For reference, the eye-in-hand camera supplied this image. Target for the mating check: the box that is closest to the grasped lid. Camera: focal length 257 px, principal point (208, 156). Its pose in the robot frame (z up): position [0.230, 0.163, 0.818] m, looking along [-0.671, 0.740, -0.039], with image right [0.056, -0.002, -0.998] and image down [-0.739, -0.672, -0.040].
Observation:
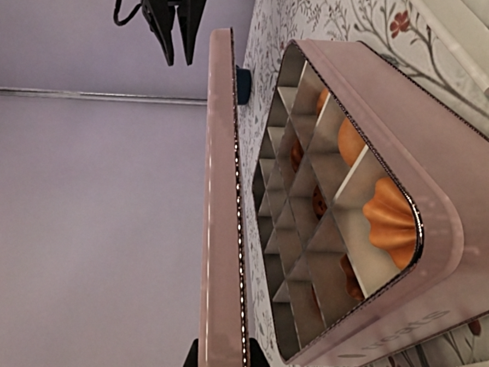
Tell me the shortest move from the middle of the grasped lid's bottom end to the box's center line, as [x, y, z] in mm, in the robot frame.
[1.1, 17.4, 0.0]

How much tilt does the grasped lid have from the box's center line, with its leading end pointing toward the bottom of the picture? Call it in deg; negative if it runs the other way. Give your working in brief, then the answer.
Leading end at (233, 213)
10 mm back along its center line: (219, 213)
If it were straight, that would be at (219, 213)
The difference has a component of 0.4 px toward the bottom of the picture
At about 1.43 px/mm, that's 0.4 / 1.43 = 0.3 mm
Its back end leans asin(0.3 / 10) = 2° that way, so its leading end points toward the top of the picture
So: -2

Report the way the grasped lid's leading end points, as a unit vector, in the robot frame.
[0.10, -0.04, -0.99]

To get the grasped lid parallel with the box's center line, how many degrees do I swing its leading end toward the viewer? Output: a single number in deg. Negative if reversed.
-6

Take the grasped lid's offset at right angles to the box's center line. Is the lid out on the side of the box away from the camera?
No

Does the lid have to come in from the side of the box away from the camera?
No

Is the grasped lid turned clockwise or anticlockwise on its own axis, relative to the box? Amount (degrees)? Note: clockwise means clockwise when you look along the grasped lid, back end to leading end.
Clockwise, 15°

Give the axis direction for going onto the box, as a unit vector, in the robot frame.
[0.00, 0.00, -1.00]

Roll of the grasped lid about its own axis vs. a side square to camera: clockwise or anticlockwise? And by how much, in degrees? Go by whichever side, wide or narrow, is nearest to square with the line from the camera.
Anticlockwise, 20°
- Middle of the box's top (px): (285, 195)
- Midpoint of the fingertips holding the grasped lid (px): (225, 358)
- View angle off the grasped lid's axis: 88°
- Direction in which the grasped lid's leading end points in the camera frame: [1.00, -0.01, -0.06]
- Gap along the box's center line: 41.3 mm
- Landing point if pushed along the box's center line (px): (290, 215)
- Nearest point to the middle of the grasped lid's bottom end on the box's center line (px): (231, 193)
